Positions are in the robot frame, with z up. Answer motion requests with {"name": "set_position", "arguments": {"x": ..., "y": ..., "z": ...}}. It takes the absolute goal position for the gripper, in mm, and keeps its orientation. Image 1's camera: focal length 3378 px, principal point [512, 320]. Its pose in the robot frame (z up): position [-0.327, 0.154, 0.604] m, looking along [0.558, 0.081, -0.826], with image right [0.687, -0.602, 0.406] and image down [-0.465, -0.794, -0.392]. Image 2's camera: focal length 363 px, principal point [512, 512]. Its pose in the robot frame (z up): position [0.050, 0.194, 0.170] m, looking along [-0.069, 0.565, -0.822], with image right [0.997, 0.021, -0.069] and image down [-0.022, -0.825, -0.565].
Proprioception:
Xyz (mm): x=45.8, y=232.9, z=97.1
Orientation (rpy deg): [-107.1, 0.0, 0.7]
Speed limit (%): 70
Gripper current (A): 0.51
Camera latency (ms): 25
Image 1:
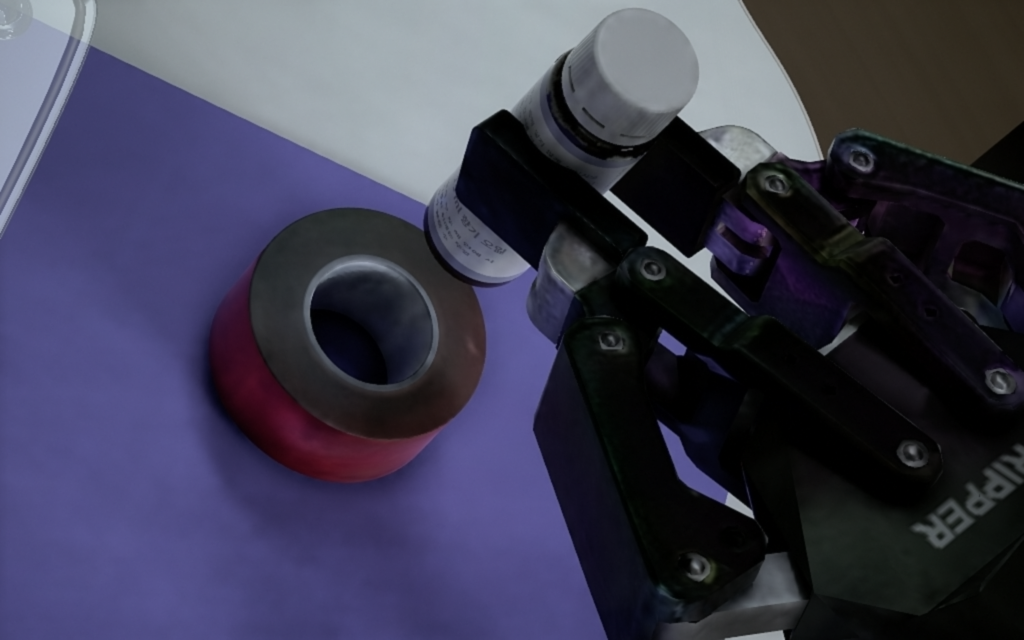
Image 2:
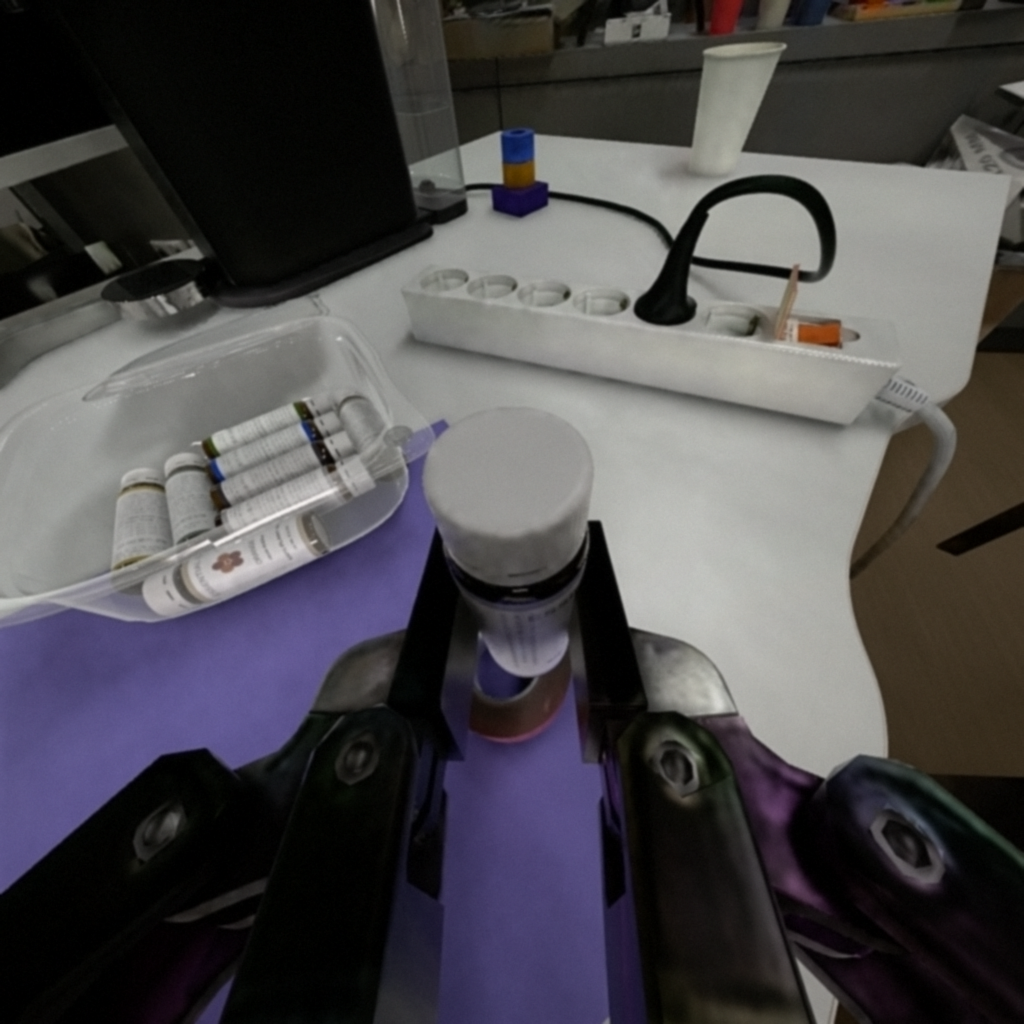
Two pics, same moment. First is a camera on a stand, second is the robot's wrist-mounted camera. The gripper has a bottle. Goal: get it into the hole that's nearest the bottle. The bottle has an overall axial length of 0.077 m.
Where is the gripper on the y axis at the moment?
232.9

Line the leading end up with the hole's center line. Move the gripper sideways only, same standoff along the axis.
{"name": "set_position", "arguments": {"x": 35.7, "y": 233.9, "z": 97.1}}

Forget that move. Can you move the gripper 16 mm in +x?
{"name": "set_position", "arguments": {"x": 61.8, "y": 232.9, "z": 97.1}}

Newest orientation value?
[-107.1, 0.0, 0.7]
